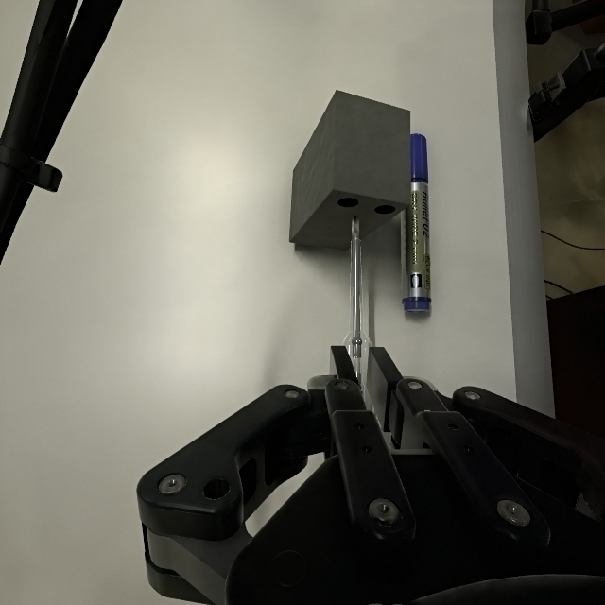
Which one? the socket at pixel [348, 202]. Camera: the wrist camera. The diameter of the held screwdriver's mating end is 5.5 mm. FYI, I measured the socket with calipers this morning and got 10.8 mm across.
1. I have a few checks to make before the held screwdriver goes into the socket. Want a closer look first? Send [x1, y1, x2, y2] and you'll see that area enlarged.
[290, 180, 390, 280]
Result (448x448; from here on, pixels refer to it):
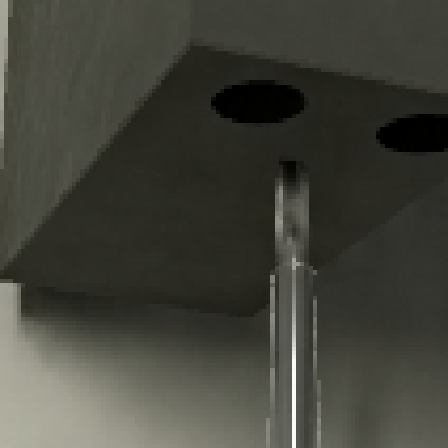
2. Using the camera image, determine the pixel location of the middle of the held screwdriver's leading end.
x=291, y=161
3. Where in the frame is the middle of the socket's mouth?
x=258, y=103
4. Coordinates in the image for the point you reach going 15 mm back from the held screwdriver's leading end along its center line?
x=293, y=280
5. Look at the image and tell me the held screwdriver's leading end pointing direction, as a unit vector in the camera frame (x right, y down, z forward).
[0.03, -0.97, 0.24]
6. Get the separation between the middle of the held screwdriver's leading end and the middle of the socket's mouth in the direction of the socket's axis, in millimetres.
4.1
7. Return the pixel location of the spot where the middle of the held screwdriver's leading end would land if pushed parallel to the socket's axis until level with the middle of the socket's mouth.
x=292, y=128
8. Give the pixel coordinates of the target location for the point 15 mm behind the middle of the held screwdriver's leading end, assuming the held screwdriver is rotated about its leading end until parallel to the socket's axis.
x=289, y=283
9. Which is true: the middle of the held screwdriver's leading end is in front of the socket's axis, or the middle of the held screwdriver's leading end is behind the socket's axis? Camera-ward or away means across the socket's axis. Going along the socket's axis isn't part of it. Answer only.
behind
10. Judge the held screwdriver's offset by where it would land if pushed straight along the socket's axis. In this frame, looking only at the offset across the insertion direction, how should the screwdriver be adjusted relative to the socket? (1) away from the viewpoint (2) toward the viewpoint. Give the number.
2
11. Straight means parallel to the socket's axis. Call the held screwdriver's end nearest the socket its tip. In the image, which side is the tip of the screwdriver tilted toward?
Left
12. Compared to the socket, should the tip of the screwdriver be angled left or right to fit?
Right.
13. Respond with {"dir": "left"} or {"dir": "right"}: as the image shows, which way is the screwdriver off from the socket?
{"dir": "right"}
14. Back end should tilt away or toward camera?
away
